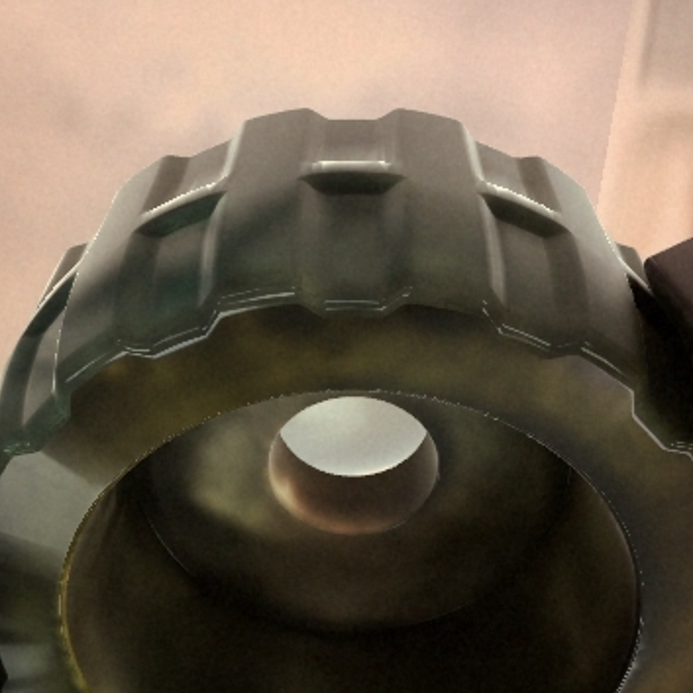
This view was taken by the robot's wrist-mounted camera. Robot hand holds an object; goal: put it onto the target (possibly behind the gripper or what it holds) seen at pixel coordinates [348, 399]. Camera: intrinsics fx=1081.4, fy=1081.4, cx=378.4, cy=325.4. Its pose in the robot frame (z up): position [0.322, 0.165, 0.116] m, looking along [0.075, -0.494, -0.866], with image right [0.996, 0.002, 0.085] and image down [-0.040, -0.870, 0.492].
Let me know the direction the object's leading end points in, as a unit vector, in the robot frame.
[0.07, -0.01, -1.00]
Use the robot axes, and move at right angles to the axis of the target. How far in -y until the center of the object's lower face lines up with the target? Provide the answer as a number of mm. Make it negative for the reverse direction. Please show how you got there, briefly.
Move right ≈ -0.4 mm, along [1.00, 0.08, 0.00]
Move away from the camera ≈ 0.3 mm, along [0.08, -1.00, 0.00]
y: -0.4 × 0.08 + 0.3 × -1.0 = -0.3 mm
=> 0.3
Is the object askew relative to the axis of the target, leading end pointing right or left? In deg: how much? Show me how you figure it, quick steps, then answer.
Leading end at (353, 407)
20 mm back along its center line: (353, 545)
If it were straight, that would be at (369, 545)
The difference has a component of 16.1 px left
At about 12.45 px/mm, that's 16.1 / 12.45 = 1.3 mm
Its rear end leans asin(1.3 / 20) = 4° that way, so its leading end points right
=> right, 4°
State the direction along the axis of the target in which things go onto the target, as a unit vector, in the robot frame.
[0.00, 0.00, -1.00]
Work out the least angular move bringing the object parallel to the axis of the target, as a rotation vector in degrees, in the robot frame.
[0, 4, 0]
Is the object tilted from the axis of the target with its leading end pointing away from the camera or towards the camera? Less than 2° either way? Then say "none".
none
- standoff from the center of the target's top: 1.9 mm
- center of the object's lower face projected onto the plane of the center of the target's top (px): (352, 396)
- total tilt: 4°
